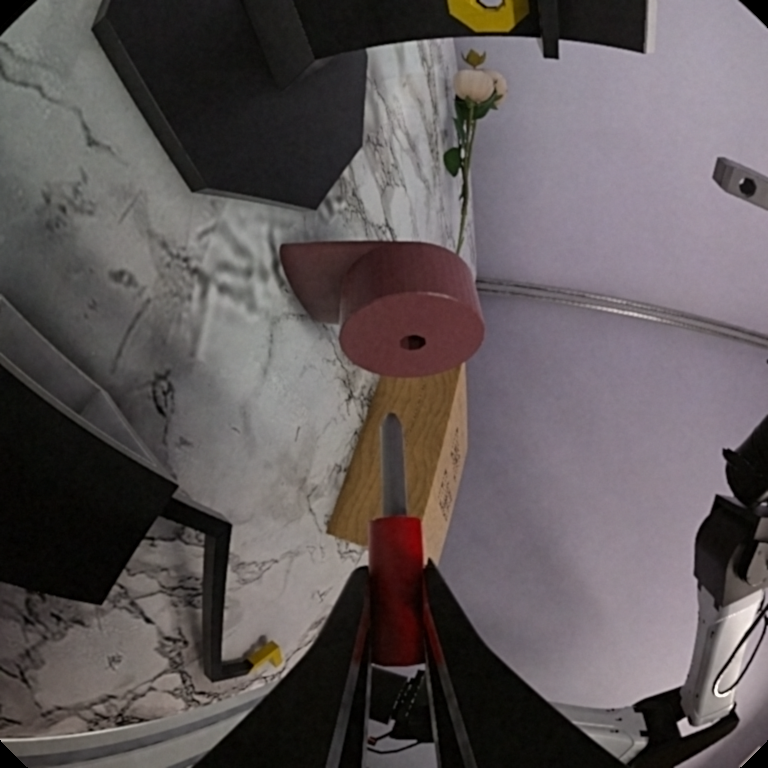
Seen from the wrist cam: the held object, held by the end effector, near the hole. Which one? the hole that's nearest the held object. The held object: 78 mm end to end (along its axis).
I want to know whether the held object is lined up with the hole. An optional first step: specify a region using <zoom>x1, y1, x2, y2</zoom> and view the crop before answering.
<zoom>280, 320, 520, 560</zoom>
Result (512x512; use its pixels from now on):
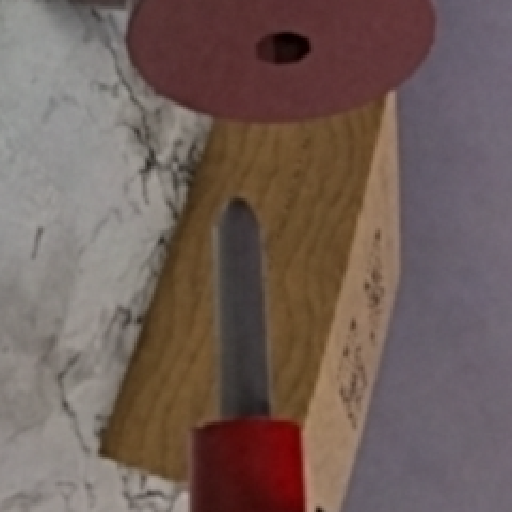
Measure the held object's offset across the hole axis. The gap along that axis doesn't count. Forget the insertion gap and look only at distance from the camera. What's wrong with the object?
Too far from the camera.
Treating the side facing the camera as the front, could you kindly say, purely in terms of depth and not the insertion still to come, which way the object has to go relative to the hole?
Toward the front
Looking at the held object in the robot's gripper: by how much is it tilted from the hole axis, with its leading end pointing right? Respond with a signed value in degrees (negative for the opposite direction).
-0.5
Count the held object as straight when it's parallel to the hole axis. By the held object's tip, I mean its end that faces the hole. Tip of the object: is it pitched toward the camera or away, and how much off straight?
Away, 5.8°
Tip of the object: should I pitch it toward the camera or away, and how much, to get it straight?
Toward, 5.8°
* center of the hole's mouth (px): [282, 48]
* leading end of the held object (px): [237, 201]
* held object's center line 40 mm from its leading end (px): [246, 456]
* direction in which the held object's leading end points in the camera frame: [-0.03, -0.83, 0.56]
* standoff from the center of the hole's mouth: 27 mm
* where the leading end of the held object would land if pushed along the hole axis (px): [232, 58]
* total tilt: 5.8°
